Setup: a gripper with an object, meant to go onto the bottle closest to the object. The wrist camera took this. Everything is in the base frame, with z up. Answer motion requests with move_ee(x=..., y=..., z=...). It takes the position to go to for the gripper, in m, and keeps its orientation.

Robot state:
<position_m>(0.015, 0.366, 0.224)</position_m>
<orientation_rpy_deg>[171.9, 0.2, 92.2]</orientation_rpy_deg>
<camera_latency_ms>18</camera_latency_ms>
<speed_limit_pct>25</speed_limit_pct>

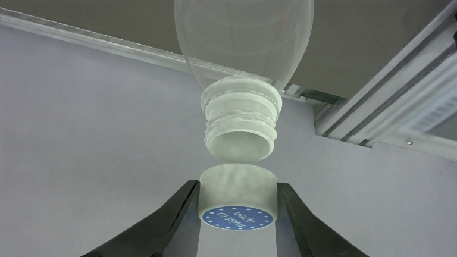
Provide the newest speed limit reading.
25%
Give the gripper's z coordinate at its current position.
0.224
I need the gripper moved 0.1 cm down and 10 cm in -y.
move_ee(x=0.015, y=0.266, z=0.223)
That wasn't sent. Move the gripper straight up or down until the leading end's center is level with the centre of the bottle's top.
move_ee(x=0.015, y=0.366, z=0.218)
